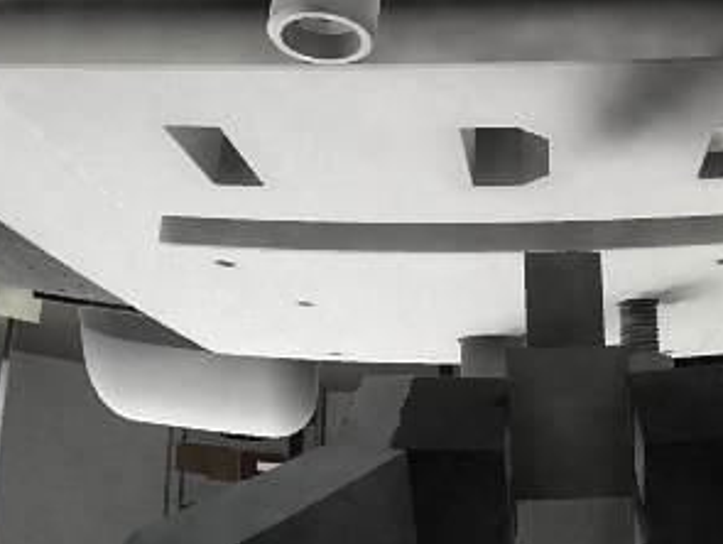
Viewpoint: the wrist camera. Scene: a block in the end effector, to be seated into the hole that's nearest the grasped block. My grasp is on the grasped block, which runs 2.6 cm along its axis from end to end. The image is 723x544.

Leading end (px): (562, 259)
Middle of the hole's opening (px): (507, 160)
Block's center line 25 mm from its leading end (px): (570, 477)
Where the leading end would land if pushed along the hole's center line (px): (558, 149)
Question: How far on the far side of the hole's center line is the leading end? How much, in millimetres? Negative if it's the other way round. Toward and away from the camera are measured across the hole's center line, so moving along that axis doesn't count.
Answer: -3.2
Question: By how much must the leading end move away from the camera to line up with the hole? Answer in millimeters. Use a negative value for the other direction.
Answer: 3.2
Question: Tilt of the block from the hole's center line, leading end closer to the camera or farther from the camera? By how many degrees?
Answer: Closer, 10 degrees
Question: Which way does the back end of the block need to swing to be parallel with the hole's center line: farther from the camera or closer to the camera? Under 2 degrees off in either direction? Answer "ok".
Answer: Closer
